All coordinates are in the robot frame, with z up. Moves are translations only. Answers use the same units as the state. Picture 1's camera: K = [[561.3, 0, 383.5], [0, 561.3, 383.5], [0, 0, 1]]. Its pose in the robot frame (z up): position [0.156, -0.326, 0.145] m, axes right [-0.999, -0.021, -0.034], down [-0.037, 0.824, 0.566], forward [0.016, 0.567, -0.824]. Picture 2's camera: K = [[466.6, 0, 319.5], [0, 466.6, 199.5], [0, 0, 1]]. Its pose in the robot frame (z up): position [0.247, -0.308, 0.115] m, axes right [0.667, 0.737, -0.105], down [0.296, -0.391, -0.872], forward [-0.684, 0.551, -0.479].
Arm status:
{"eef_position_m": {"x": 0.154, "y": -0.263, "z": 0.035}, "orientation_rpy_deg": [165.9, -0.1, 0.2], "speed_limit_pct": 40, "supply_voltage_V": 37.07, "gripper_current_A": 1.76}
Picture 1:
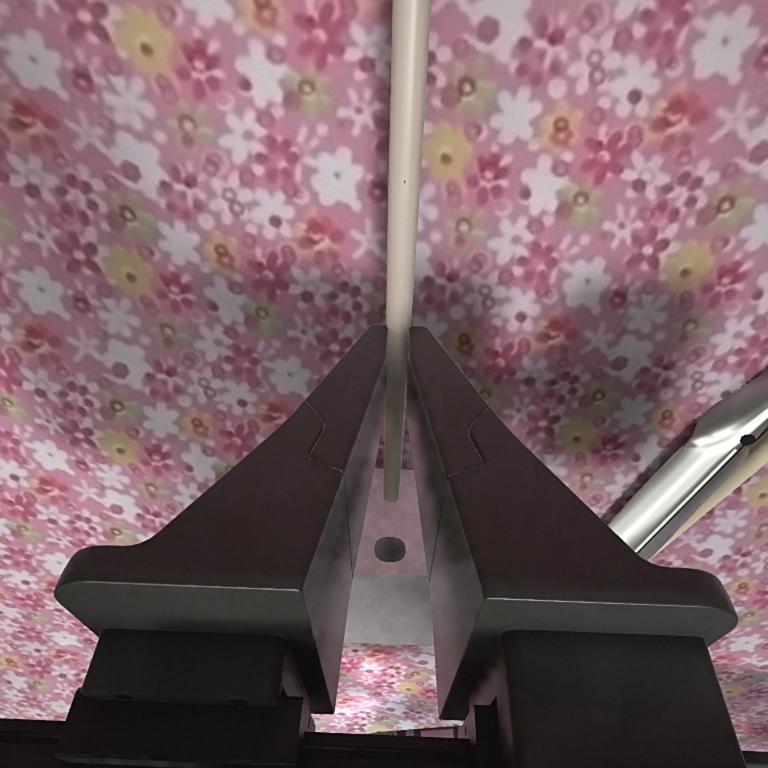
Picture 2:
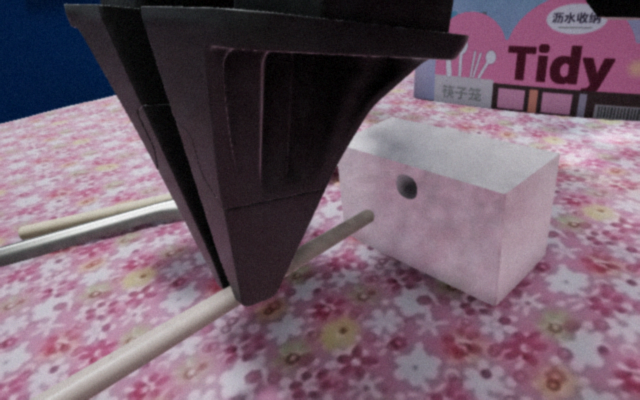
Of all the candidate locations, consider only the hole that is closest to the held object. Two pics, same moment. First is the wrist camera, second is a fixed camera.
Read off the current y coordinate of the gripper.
-0.263 m

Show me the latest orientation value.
[165.9, -0.1, 0.2]

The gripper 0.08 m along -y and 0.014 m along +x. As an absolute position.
{"x": 0.168, "y": -0.343, "z": 0.035}
